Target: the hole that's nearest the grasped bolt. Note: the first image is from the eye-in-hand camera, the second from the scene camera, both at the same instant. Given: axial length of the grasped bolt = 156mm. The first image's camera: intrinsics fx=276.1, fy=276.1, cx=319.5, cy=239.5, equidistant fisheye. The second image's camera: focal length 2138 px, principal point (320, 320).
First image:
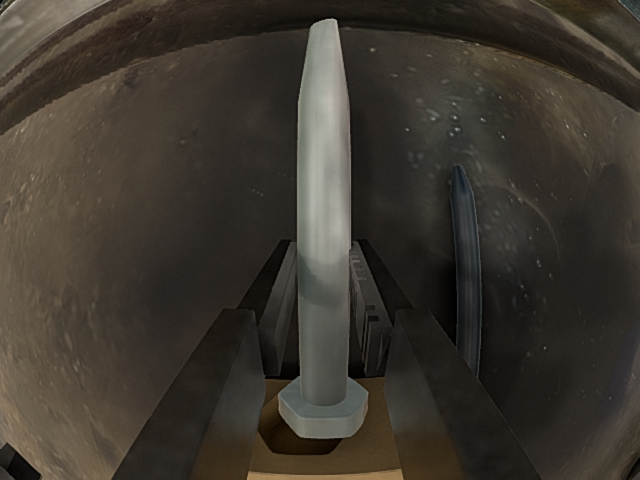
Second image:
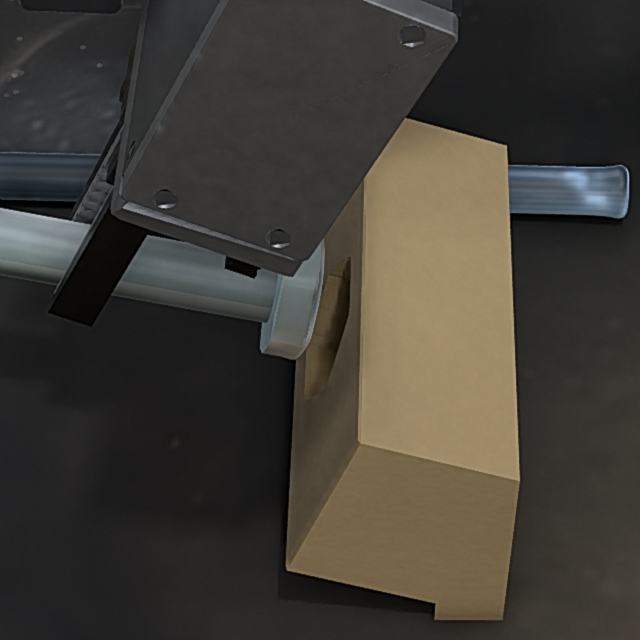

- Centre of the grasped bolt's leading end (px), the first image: (323, 415)
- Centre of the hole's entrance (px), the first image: (301, 420)
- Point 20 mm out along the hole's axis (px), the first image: (298, 386)
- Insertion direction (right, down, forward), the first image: [0.02, 0.98, 0.18]
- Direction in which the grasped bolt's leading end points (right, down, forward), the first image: [0.00, 1.00, 0.07]
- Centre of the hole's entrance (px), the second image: (327, 329)
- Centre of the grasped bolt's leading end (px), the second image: (316, 299)
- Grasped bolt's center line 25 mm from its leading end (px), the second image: (225, 282)
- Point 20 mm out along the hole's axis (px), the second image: (256, 311)
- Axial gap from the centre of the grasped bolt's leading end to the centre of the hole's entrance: 4 mm
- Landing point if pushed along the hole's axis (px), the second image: (329, 302)
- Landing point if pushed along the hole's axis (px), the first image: (323, 421)
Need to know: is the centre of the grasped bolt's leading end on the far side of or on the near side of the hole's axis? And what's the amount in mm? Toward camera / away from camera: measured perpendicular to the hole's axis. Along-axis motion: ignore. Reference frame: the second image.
6 mm to the far side
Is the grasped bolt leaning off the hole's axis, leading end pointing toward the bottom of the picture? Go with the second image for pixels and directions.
No
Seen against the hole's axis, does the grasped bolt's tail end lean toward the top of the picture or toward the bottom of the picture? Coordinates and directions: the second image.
Down
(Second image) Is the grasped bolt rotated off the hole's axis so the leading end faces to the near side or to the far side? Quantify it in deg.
5° to the near side
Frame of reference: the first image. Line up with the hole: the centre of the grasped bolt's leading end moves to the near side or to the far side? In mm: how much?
1 mm to the far side
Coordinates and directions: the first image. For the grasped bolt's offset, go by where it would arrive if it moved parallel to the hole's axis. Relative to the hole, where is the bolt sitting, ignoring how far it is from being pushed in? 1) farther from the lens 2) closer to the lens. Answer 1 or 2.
2
